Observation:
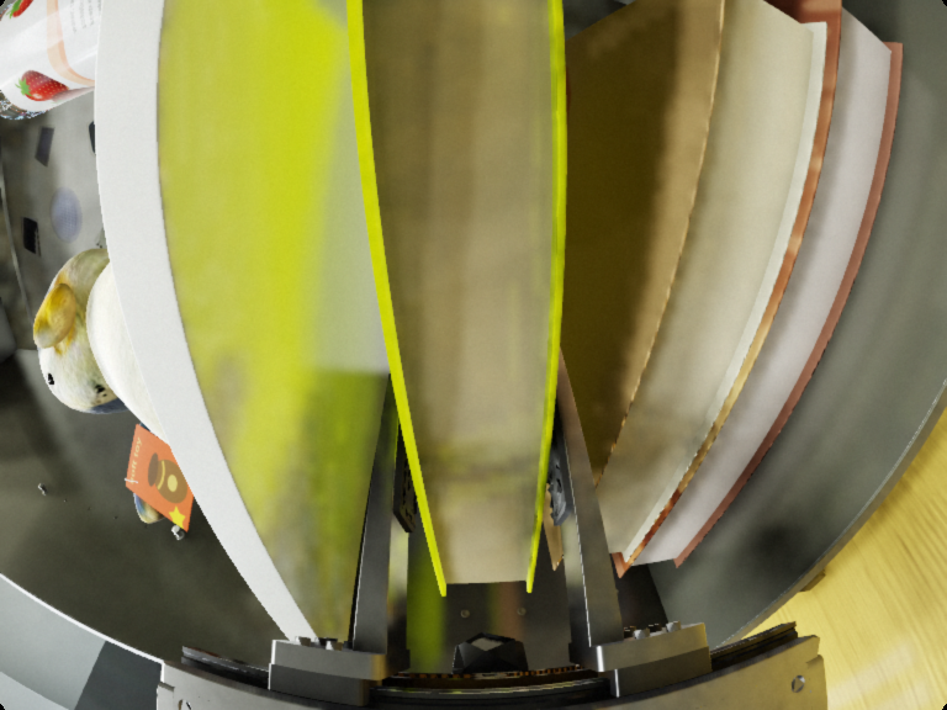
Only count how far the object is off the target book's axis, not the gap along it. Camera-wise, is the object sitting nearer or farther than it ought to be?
nearer
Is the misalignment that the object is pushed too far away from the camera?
No
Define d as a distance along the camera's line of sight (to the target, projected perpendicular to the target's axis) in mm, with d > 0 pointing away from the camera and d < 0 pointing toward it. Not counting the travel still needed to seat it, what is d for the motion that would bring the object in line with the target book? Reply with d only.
12.1
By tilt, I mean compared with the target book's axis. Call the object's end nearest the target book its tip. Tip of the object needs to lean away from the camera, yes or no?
Yes
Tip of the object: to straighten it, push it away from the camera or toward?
Away
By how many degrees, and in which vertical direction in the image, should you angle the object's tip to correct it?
7° down
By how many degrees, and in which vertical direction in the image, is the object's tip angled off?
7° up
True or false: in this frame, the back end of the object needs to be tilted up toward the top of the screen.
True
